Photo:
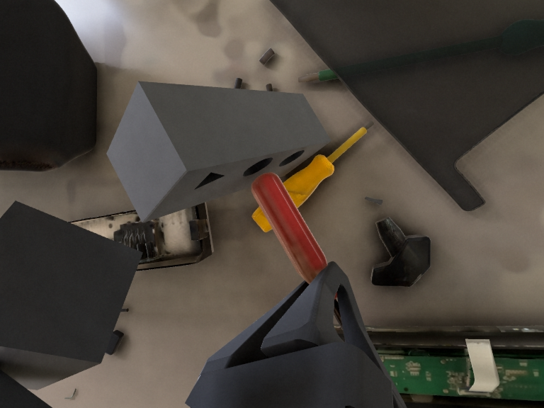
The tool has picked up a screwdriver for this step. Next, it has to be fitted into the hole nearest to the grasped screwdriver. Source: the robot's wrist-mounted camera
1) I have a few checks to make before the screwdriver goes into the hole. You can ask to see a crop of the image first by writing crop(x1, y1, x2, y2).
crop(190, 110, 360, 280)
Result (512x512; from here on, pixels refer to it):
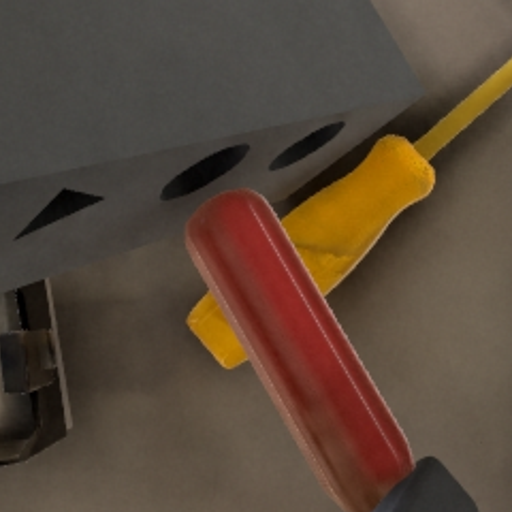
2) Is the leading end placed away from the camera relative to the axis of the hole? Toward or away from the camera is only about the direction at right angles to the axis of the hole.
Yes
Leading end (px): (212, 199)
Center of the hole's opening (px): (204, 172)
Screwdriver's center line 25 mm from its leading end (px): (278, 313)
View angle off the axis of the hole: 77 deg
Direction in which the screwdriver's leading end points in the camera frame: [-0.50, -0.86, 0.10]
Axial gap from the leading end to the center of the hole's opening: 3.7 mm
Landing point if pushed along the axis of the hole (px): (203, 182)
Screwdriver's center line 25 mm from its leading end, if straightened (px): (277, 313)
